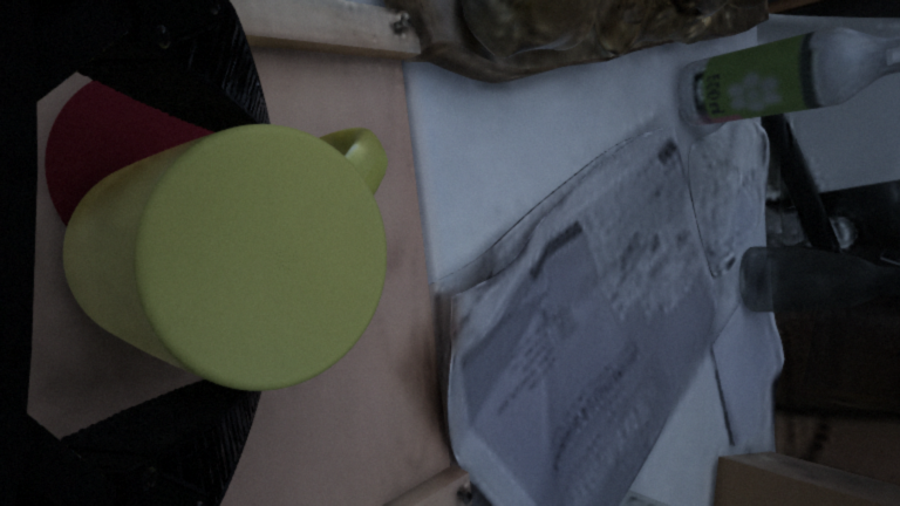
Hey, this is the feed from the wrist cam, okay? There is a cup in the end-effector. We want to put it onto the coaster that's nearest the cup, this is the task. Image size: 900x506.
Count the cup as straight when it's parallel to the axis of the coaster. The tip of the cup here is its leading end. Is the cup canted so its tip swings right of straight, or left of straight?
Left
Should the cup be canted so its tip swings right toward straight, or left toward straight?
Right
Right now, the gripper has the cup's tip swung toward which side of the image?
Left
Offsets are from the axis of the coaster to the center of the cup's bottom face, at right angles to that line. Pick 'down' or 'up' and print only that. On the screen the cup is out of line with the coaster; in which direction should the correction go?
up
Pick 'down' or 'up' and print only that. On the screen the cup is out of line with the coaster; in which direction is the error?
down
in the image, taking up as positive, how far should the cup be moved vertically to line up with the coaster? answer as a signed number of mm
+33.7 mm
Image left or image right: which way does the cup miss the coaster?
Image left
